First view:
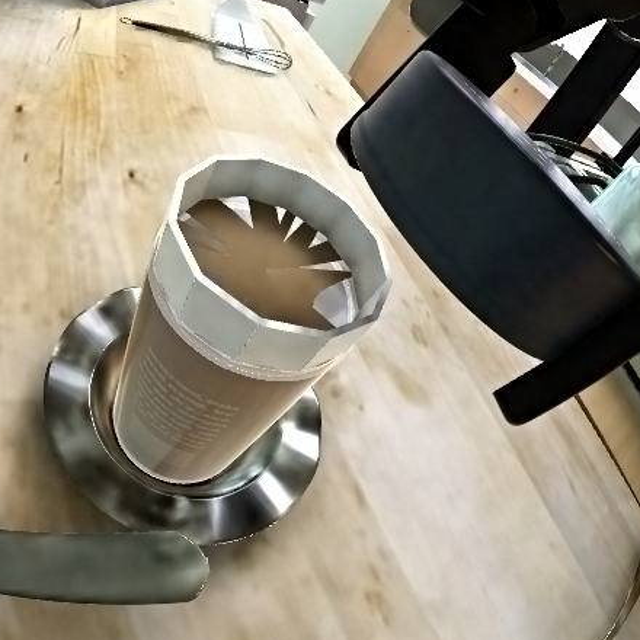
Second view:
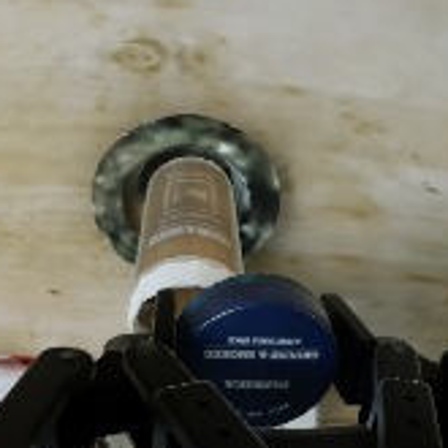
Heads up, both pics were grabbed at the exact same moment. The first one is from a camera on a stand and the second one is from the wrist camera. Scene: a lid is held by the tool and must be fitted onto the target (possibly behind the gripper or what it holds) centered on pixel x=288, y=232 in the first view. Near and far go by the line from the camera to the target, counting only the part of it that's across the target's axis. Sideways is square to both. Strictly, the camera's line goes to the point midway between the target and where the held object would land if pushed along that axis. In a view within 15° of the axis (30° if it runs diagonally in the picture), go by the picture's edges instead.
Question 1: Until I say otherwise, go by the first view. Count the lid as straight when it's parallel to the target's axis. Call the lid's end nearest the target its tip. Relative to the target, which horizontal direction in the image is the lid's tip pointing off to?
Left
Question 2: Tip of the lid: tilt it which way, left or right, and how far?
6.9° to the right
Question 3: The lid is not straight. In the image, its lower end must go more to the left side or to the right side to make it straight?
right
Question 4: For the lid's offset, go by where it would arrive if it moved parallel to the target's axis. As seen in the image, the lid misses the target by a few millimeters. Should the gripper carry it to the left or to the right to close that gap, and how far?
To the left, 25 mm
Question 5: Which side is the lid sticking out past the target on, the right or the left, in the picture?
right
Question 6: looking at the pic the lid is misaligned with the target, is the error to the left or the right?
to the right
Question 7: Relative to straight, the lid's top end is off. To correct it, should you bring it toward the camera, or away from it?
toward
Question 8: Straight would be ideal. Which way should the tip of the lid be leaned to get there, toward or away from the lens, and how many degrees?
Away from the lens, 7.7°
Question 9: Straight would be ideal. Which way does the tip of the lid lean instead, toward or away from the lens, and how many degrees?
Toward the lens, 7.7°
